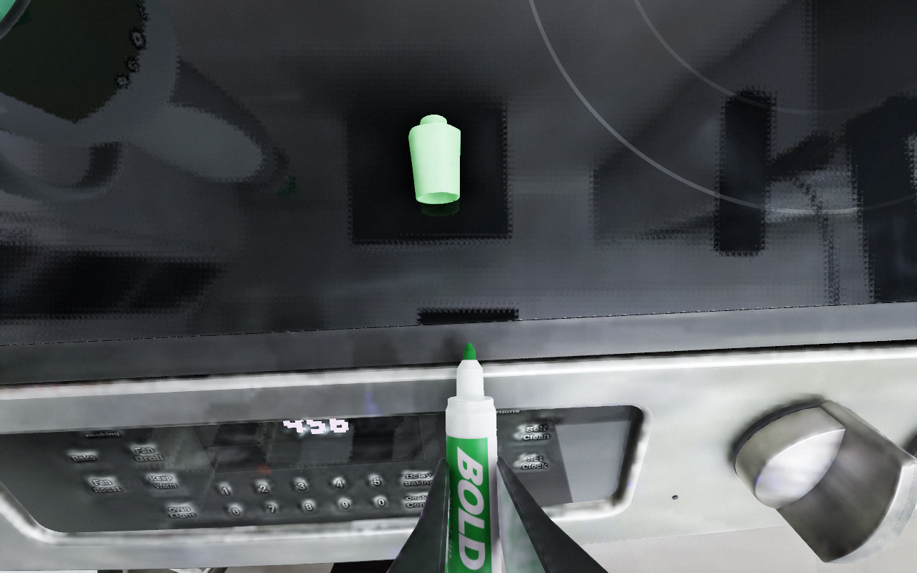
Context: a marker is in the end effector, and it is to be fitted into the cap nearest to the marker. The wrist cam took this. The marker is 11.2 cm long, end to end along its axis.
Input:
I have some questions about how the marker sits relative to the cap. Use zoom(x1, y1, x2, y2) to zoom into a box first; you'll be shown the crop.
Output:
zoom(260, 120, 650, 510)
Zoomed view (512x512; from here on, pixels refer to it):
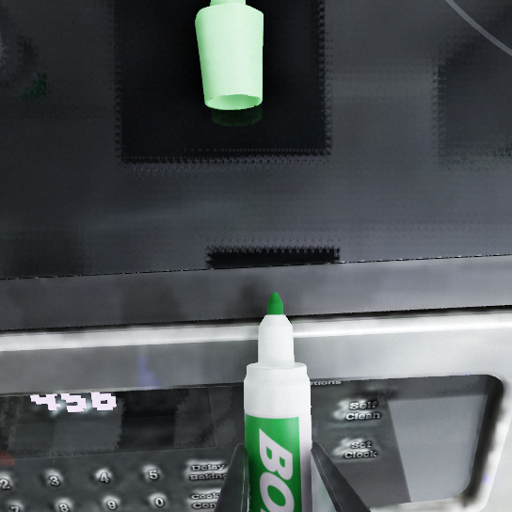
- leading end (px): [274, 292]
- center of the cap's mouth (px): [233, 102]
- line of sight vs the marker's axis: 88°
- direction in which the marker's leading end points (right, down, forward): [-0.02, -0.98, 0.20]
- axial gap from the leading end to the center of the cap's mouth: 53 mm
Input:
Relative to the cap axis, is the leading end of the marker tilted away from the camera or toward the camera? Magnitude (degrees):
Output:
away, 10°
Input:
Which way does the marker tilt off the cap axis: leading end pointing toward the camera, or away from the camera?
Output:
away
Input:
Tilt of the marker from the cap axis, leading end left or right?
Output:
right
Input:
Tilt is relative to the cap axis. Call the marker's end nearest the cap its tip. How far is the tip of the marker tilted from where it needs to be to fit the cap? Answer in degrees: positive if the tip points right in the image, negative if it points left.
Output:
+2°
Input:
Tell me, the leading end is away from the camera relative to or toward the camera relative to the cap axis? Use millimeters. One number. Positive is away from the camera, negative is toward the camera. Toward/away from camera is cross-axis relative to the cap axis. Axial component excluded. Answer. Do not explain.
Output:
+2
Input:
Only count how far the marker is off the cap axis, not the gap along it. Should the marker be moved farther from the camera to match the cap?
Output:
No
